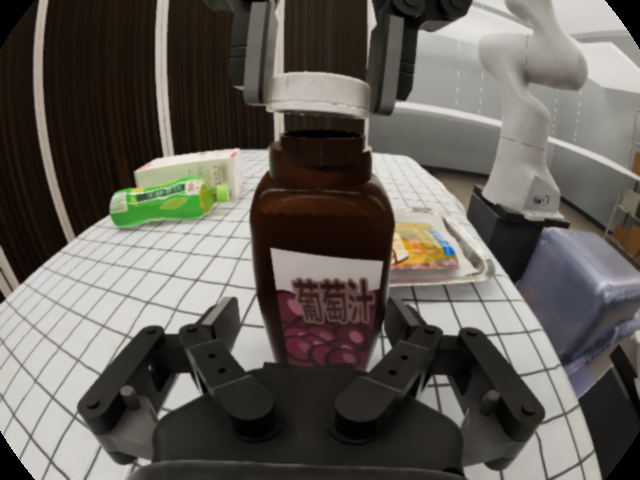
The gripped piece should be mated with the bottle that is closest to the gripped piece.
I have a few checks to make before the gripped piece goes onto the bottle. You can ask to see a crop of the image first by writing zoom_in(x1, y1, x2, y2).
zoom_in(220, 10, 400, 190)
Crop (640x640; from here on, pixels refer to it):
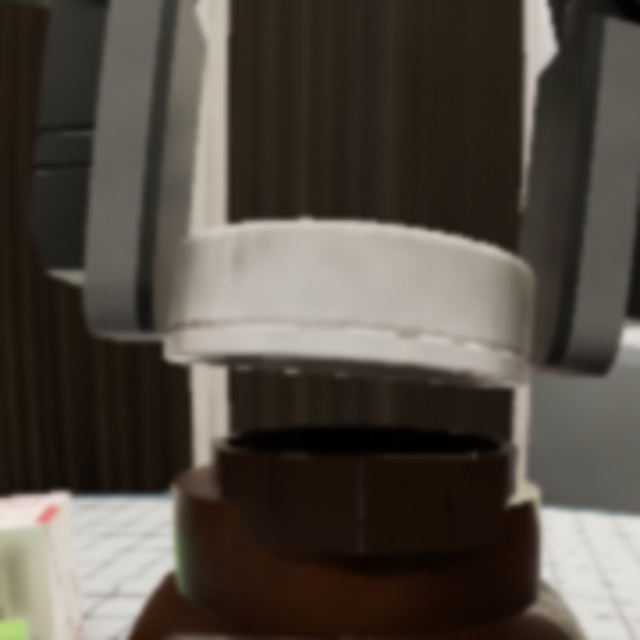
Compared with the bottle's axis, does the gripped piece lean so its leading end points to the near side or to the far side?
near side
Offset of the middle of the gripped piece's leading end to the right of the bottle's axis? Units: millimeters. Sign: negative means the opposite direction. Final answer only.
-2
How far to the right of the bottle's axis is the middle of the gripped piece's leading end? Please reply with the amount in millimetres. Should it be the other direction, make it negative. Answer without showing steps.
-2
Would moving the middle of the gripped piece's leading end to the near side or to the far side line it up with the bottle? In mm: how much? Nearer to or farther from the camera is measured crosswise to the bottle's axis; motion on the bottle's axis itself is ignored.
Can't tell exactly from this view: somewhere between 4 mm to the near side and 11 mm to the far side. I'd look again from closer, or from another side.
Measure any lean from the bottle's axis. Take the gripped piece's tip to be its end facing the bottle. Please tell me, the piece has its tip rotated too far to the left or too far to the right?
Too far to the left.
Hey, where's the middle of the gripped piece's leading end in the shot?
(346, 368)
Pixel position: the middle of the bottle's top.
(364, 439)
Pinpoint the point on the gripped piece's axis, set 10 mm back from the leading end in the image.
(353, 279)
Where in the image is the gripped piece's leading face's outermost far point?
(346, 375)
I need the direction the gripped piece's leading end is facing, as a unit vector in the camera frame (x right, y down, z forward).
[-0.08, 0.90, 0.43]
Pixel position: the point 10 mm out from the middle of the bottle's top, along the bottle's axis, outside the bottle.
(365, 348)
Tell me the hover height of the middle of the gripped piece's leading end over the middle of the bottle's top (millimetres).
8 mm
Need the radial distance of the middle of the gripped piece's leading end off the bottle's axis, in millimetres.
2 mm
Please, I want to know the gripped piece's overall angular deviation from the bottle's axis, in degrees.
6°
